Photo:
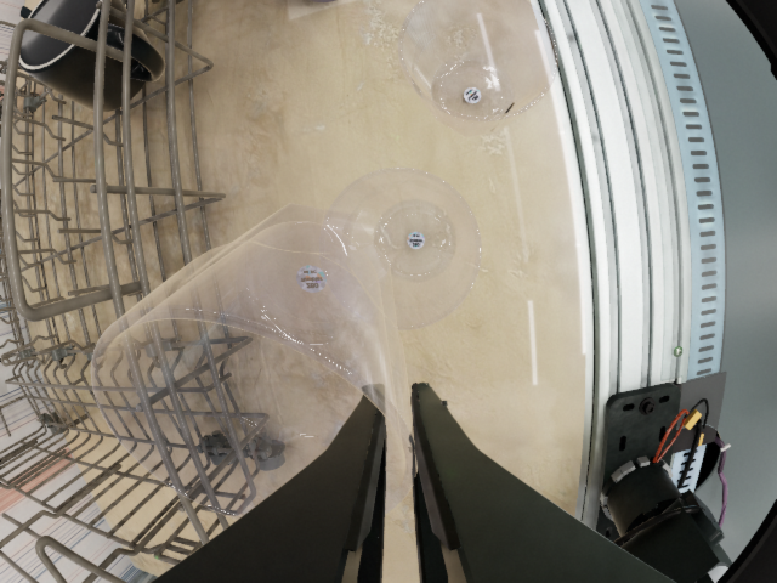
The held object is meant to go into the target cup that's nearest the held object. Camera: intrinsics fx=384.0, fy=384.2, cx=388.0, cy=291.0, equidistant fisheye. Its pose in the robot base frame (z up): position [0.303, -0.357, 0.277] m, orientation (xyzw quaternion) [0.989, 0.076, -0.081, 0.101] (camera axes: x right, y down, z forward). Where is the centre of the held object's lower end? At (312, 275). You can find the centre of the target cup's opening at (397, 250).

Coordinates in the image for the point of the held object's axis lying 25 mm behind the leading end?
(298, 308)
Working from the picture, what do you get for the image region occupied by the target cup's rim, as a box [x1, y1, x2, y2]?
[323, 171, 476, 325]
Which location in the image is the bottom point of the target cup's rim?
(397, 326)
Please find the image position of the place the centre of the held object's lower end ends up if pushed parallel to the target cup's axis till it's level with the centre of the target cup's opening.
(341, 263)
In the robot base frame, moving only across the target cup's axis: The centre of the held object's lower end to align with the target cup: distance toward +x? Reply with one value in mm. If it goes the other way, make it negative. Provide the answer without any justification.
+27.8
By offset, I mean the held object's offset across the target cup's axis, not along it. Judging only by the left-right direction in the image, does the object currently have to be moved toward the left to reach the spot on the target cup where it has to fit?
No
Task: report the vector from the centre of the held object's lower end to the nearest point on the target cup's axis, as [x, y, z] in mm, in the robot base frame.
[27.8, 11.2, 0.0]
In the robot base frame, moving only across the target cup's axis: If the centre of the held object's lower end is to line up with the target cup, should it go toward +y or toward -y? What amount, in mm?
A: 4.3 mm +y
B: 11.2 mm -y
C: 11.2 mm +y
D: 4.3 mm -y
C
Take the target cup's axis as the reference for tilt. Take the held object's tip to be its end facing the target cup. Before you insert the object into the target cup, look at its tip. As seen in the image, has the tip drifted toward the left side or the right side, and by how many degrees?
The left side, 7 degrees
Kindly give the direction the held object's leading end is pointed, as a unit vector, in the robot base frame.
[-0.17, 0.31, -0.93]
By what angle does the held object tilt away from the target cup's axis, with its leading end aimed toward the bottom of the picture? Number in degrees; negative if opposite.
-20
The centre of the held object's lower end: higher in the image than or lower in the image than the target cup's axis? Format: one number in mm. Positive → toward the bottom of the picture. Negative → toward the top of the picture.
+7.3
